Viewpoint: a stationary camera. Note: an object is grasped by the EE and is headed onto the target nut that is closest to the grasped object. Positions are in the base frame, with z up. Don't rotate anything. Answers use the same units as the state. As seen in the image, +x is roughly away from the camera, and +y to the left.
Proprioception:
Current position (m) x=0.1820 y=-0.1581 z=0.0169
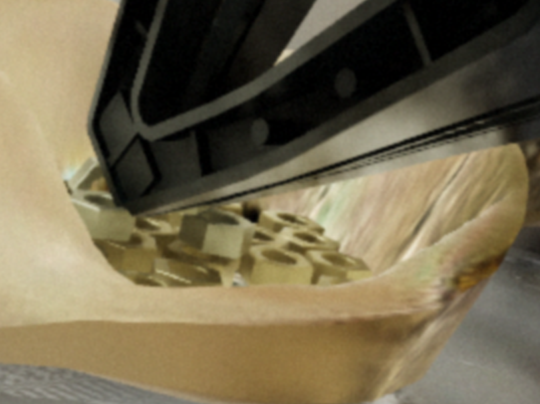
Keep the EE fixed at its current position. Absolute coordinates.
x=0.1820 y=-0.1581 z=0.0169

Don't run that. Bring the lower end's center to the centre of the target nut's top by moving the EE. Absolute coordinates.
x=0.1727 y=-0.1607 z=0.0122
